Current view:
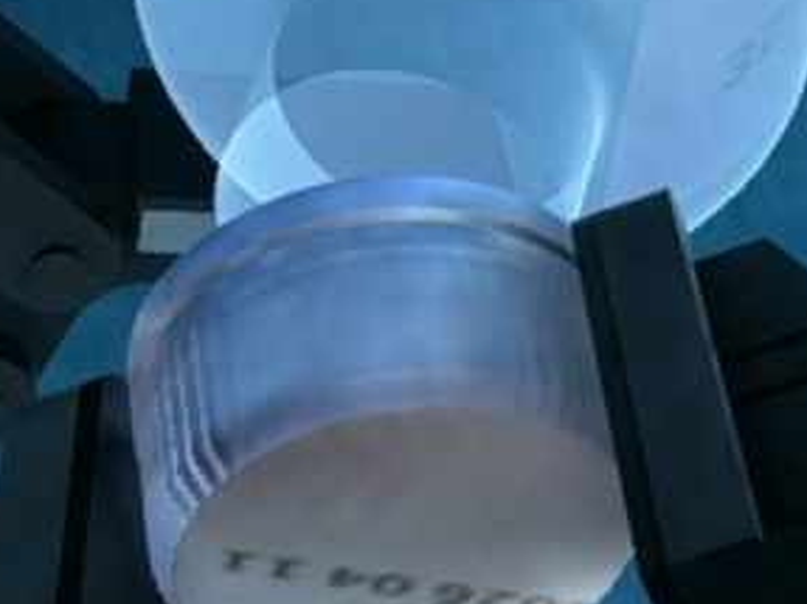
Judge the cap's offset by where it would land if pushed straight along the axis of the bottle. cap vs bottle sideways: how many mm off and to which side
2 mm, right
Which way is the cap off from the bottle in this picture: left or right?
right
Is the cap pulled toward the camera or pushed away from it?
pushed
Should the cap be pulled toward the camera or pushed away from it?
pulled
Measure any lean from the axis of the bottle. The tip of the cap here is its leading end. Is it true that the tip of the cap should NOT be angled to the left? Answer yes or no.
yes
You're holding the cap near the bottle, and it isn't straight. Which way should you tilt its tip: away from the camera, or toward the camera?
away
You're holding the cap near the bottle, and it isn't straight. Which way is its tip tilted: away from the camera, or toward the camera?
toward
